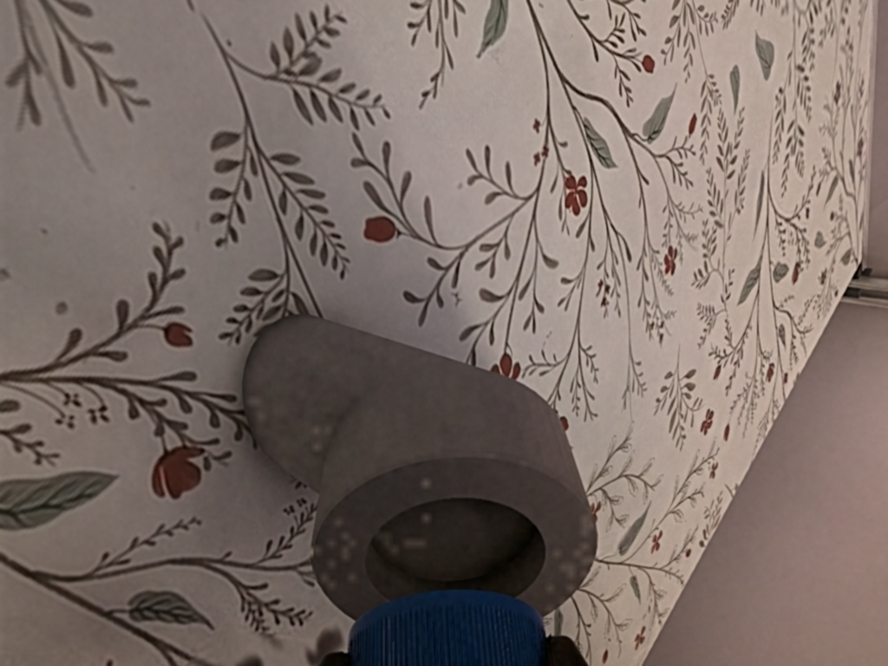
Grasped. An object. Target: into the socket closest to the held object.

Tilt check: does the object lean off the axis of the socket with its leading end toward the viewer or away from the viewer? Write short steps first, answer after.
If it were straight, the object would be seen about 59° from end-on
It's seen about 68° from end-on
Its back end leans 68 - 59 = 9° away from the viewer, so its leading end points toward the viewer
Final answer: toward
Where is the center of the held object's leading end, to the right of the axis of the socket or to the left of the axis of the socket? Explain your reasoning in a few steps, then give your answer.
Leading end at [446, 635], socket at [455, 561]
Gap along the axis ≈ 14.8 mm
Pushed straight in, it lands at [442, 554]
Its miss has a component of 13.3 px to the left
Scale that way ≈ 5.67 px/mm
Offset = 13.3 / 5.67 = 2.3 mm
Final answer: left
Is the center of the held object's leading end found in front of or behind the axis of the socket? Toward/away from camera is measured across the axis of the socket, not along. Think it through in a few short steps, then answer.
Leading end at [446, 635], socket at [455, 561]
Gap along the axis ≈ 14.8 mm
Pushed straight in, it lands at [442, 554]
Its miss has a component of 7.5 px toward the viewer
Scale that way ≈ 3.68 px/mm
Offset = 7.5 / 3.68 = 2.0 mm
Final answer: in front
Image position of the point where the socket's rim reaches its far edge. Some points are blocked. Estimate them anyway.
[459, 615]
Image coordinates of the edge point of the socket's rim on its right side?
[545, 554]
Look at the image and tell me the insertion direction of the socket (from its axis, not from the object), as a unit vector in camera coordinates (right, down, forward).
[-0.05, -0.53, 0.85]
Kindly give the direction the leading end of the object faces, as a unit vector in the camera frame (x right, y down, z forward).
[-0.06, -0.66, 0.75]
